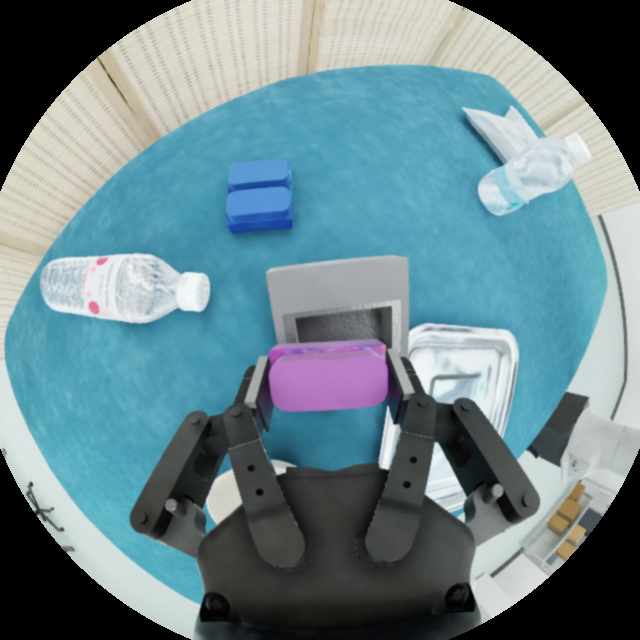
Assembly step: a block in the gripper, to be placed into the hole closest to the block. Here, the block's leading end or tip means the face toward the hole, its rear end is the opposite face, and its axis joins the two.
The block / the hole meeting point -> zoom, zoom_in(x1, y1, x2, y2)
zoom_in(240, 240, 470, 470)
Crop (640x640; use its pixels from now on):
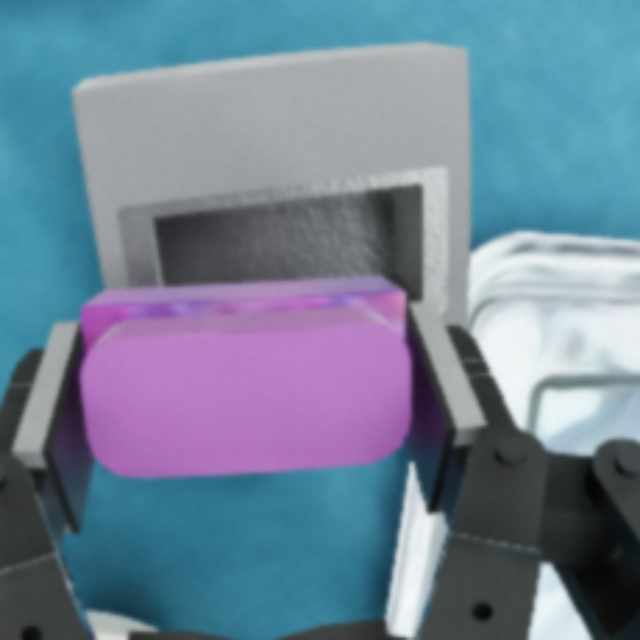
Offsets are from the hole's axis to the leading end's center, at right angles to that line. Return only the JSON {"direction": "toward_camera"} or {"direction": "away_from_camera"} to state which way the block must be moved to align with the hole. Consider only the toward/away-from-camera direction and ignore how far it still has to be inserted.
{"direction": "toward_camera"}
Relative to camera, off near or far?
Far
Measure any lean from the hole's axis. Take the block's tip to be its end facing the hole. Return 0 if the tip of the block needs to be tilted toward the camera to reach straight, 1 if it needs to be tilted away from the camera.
0
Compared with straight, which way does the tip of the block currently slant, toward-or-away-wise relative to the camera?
Away from the camera
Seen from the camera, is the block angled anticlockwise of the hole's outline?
No
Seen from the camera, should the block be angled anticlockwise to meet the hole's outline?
Yes
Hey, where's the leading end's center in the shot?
(246, 351)
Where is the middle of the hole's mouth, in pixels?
(294, 267)
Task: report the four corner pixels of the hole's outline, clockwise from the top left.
(147, 218), (422, 182), (423, 308), (168, 347)
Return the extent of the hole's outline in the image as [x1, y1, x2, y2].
[147, 182, 423, 347]
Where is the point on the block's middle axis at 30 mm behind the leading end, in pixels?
(250, 394)
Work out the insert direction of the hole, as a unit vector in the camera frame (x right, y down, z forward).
[-0.09, -0.31, 0.95]
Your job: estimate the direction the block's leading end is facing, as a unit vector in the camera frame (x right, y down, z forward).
[0.01, -0.06, 1.00]
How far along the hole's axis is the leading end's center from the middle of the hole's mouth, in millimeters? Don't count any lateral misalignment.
13 mm
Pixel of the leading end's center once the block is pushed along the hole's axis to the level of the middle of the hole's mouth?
(240, 324)
